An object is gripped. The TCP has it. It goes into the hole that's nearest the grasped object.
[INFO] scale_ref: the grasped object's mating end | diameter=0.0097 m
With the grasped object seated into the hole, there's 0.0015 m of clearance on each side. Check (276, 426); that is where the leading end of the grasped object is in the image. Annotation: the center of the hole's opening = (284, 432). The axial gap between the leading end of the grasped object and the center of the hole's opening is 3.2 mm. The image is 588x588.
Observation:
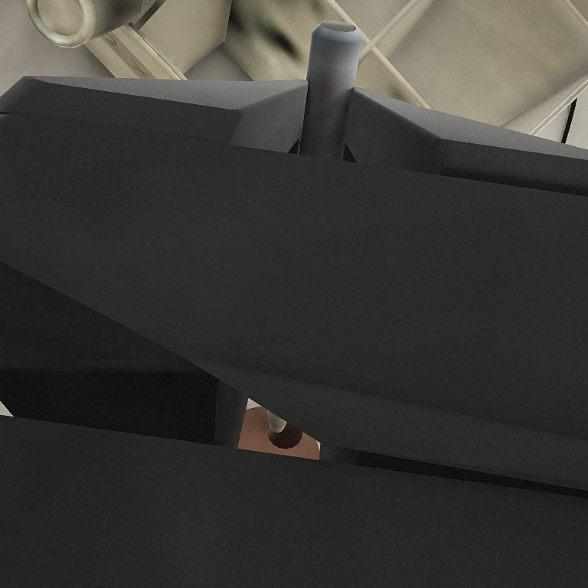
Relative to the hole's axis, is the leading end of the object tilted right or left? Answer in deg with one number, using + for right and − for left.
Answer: 0

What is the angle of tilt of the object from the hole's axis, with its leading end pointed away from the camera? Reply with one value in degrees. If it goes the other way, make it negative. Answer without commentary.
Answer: -5

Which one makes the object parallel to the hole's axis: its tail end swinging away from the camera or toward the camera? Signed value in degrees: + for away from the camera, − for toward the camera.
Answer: -5

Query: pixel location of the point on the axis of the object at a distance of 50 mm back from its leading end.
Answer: (291, 331)

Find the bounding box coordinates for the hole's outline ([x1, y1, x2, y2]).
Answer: [267, 416, 302, 448]

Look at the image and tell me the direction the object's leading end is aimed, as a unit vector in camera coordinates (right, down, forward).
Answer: [-0.11, 0.73, 0.67]

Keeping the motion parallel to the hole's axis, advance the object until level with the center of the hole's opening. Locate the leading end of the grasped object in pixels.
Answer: (276, 430)

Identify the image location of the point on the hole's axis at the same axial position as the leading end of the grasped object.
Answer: (285, 428)

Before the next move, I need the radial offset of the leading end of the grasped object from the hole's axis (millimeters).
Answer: 3.3 mm
